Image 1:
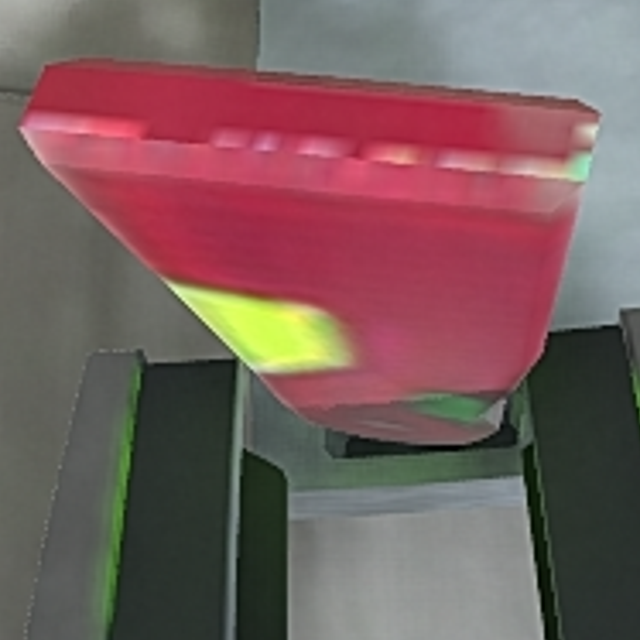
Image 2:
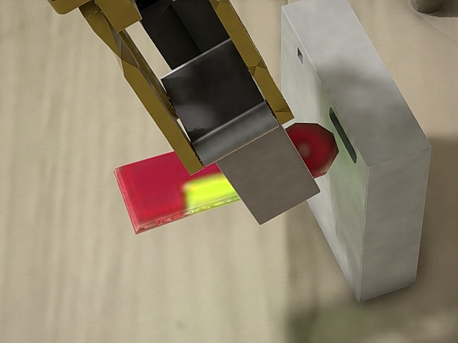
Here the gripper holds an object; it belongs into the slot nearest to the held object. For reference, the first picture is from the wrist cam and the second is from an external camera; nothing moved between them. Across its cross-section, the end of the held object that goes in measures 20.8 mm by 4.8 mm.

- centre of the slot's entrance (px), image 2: [342, 135]
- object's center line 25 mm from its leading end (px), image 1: [383, 372]
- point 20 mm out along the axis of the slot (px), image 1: [413, 377]
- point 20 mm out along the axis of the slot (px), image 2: [285, 153]
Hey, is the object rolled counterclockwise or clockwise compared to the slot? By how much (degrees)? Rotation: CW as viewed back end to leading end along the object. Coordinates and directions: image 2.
10° clockwise
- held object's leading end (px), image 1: [403, 422]
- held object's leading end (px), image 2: [335, 142]
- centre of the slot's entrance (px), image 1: [424, 424]
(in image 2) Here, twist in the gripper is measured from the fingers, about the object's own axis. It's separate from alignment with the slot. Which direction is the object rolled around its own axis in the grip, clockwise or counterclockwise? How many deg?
11° clockwise
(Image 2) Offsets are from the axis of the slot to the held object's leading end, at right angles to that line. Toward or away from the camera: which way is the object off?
Toward the camera
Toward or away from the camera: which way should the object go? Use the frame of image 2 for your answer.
Away from the camera
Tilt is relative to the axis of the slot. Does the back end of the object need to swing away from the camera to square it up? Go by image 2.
Yes
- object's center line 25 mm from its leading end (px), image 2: [263, 162]
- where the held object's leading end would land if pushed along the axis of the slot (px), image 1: [405, 428]
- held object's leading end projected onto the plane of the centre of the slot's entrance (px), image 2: [345, 139]
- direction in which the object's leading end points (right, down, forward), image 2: [0.93, -0.26, 0.24]
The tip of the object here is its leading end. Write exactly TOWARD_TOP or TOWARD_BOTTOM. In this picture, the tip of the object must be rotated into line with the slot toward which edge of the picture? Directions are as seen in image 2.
TOWARD_TOP
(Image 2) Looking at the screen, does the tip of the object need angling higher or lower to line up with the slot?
Higher
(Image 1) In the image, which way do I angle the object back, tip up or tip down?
Tip down
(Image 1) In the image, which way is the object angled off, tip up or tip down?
Tip up
